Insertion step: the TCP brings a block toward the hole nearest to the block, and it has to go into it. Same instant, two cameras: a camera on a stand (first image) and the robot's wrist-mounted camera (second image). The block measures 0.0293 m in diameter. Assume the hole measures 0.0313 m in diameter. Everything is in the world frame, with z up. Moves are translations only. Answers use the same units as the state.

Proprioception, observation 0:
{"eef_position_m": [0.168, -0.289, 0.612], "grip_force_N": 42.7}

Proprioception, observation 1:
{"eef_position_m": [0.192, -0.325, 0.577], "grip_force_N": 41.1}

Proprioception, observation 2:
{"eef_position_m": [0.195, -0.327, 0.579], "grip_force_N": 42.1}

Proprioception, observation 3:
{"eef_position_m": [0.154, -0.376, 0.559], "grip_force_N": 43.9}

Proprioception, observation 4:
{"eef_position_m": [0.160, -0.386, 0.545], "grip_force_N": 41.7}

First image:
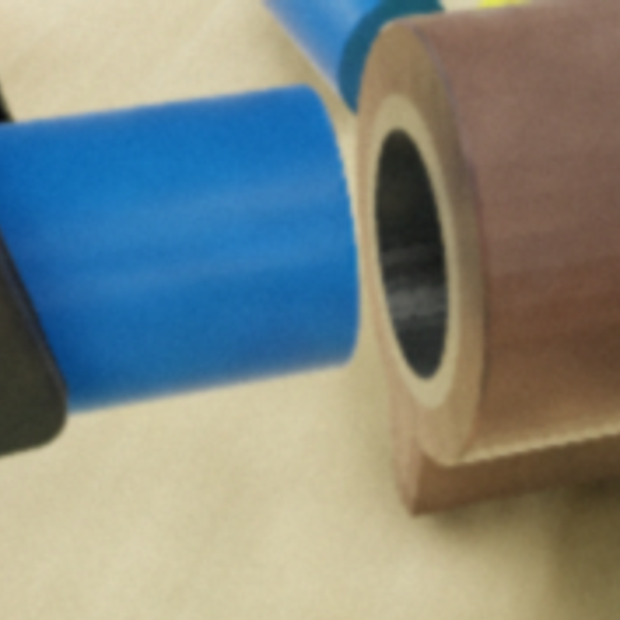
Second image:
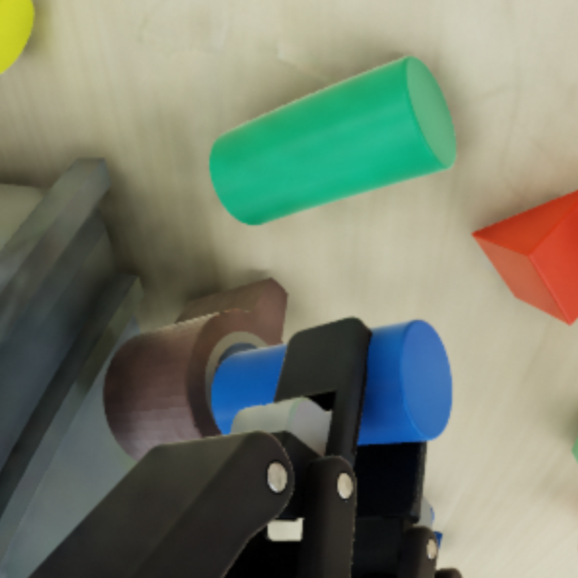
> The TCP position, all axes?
[0.160, -0.386, 0.545]
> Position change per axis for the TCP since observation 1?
[-0.032, -0.061, -0.032]
